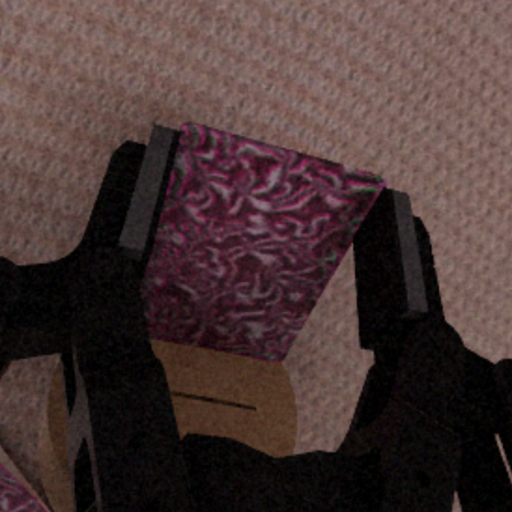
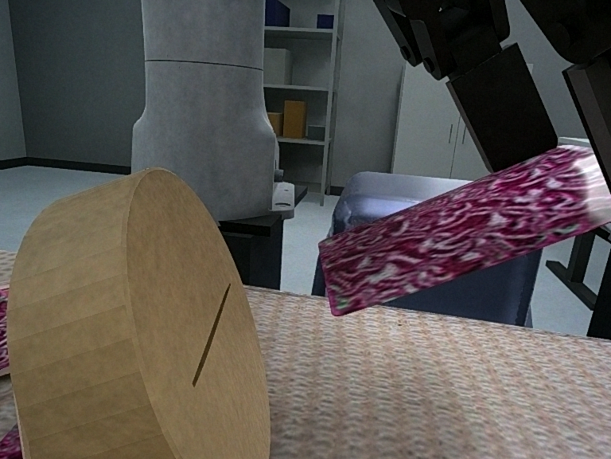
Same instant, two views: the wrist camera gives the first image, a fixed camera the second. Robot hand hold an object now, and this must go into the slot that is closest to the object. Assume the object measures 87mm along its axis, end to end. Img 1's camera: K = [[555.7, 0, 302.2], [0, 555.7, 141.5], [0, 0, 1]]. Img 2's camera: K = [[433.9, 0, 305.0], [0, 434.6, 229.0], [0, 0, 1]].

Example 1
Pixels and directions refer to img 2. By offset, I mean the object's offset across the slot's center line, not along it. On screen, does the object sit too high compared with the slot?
Yes
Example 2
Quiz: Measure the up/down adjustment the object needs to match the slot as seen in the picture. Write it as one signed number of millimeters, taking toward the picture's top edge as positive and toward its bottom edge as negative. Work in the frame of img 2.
-4.6 mm
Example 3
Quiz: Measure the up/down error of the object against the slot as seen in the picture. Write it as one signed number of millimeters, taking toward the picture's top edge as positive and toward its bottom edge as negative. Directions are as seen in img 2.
+4.6 mm
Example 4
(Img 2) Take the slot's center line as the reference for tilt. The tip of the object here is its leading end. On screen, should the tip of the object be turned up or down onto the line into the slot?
up
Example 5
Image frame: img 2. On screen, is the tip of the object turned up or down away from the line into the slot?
down
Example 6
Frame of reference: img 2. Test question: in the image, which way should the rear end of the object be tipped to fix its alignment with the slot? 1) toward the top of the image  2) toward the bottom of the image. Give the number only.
2
